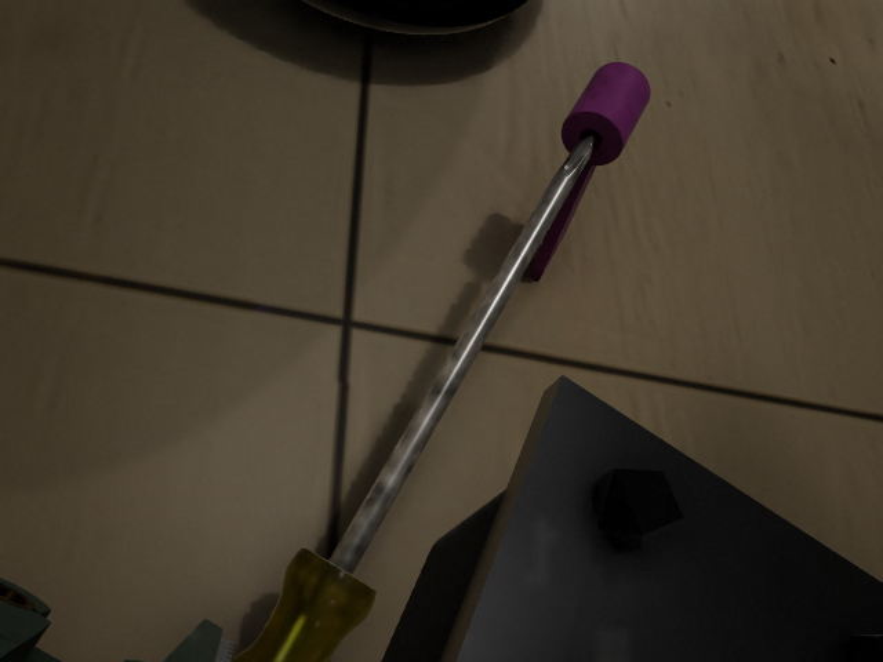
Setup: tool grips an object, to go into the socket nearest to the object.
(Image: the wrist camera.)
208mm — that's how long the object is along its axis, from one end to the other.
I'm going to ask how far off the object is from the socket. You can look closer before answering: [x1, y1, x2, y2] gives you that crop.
[510, 90, 650, 230]
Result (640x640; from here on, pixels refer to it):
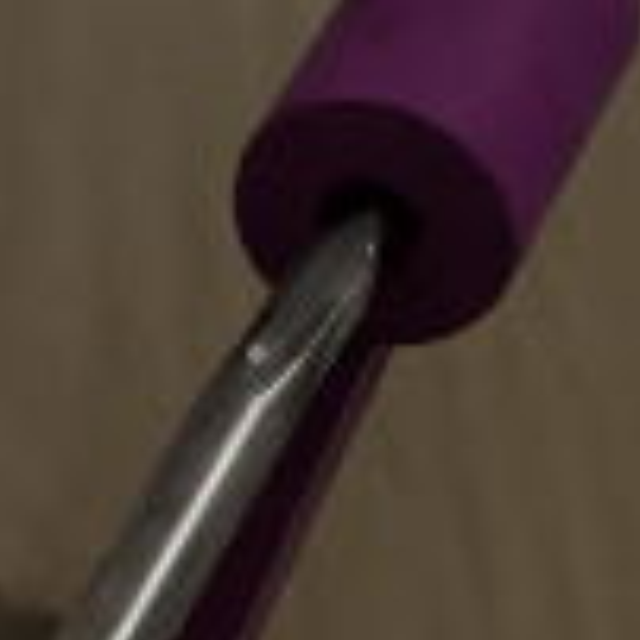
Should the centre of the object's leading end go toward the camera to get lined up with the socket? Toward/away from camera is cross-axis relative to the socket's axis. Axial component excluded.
no
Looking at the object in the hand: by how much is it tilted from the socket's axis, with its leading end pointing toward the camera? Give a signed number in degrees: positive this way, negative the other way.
14
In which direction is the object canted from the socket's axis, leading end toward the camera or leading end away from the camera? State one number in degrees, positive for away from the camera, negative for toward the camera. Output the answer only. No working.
-14
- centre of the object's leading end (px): (372, 216)
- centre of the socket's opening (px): (371, 226)
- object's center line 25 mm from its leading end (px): (178, 546)
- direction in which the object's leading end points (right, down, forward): [0.49, -0.81, 0.31]
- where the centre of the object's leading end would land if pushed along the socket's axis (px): (379, 205)
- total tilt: 14 degrees
